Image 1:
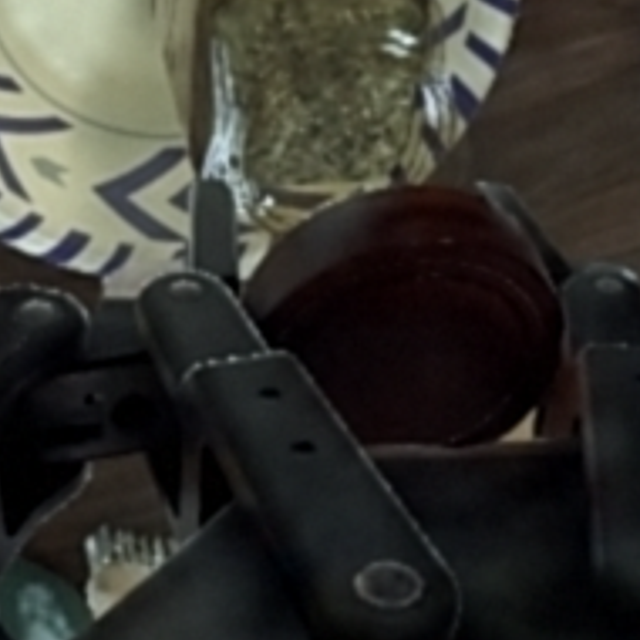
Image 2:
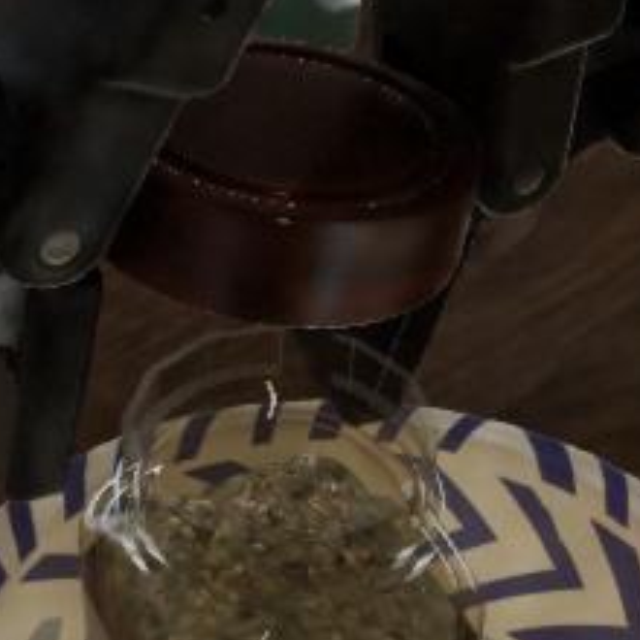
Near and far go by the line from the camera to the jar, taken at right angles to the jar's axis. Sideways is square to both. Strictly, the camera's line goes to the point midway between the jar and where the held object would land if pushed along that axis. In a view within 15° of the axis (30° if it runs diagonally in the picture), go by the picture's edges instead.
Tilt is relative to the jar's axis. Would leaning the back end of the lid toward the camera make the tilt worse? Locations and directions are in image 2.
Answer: No
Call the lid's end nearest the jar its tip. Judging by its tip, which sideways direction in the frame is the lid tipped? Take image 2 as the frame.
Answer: Left
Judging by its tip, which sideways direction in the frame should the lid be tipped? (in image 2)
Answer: Right
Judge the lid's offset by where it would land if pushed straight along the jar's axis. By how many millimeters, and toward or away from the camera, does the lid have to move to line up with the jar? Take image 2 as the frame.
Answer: 7.3 mm toward the camera.
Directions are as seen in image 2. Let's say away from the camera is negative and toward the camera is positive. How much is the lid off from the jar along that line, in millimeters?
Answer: -7.3 mm
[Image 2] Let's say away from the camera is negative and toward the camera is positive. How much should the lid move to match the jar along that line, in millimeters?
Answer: +7.3 mm
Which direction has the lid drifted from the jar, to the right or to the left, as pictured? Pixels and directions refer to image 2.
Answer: It has drifted to the left.
